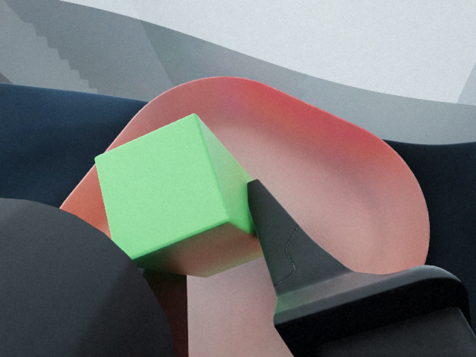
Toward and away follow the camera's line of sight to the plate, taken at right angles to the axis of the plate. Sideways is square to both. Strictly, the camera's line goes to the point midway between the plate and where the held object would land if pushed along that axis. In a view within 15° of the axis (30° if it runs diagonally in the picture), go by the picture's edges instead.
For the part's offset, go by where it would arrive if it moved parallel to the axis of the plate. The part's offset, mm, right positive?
1 mm
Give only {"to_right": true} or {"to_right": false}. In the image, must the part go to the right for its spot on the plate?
{"to_right": false}
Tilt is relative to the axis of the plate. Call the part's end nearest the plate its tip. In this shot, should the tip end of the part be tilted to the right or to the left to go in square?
It should be tilted to the left.
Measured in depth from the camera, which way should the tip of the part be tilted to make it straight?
Toward the camera
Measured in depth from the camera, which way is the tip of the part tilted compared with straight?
Away from the camera
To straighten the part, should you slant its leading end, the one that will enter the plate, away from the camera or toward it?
toward
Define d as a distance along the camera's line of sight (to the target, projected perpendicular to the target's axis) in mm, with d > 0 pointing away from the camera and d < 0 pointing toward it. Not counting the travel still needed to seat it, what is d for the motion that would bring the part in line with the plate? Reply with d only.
1
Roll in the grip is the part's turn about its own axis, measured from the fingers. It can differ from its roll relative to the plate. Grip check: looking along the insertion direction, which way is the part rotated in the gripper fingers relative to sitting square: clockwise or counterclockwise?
Counterclockwise
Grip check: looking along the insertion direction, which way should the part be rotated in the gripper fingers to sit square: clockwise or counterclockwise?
Clockwise
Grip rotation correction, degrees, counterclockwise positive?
-2°
